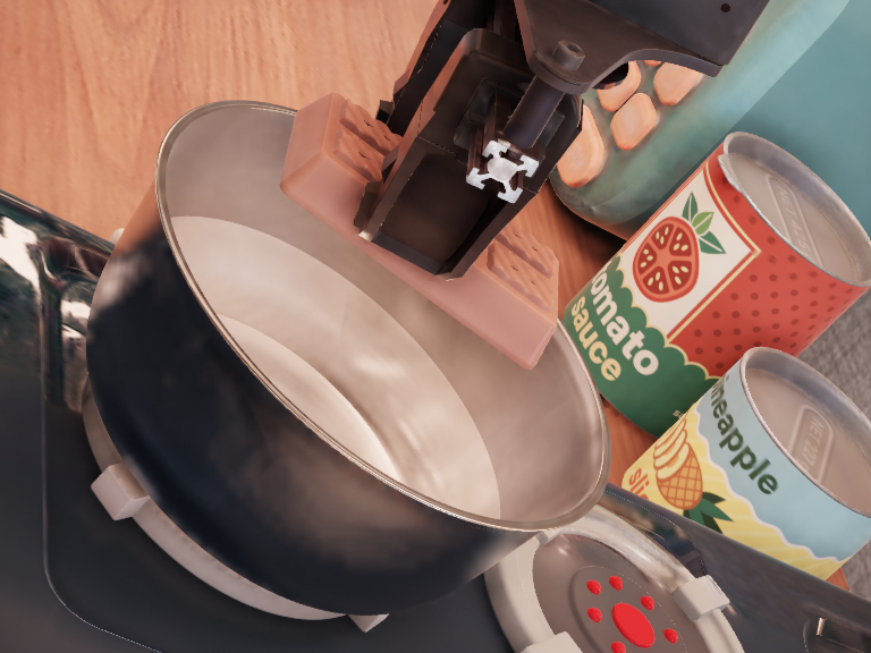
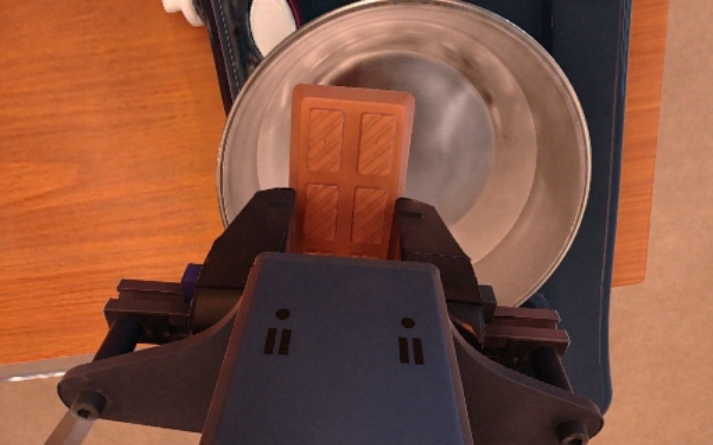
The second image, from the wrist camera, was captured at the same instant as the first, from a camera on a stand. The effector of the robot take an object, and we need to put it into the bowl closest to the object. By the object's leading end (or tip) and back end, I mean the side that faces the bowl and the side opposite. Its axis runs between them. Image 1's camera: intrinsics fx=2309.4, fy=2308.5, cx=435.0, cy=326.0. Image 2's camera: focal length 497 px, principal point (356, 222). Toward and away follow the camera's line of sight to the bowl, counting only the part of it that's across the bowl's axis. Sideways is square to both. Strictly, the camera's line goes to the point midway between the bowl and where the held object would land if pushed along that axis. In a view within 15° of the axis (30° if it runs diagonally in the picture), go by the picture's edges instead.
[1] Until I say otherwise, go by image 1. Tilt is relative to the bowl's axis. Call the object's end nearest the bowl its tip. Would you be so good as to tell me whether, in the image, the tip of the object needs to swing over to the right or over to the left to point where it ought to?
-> It needs to swing 2° over to the right.
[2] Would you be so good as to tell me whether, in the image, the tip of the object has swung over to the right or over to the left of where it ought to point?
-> It has swung 2° over to the left.
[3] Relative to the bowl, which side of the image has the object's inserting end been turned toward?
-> Left
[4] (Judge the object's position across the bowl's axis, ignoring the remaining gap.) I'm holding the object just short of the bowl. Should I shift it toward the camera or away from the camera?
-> I should shift it toward the camera.
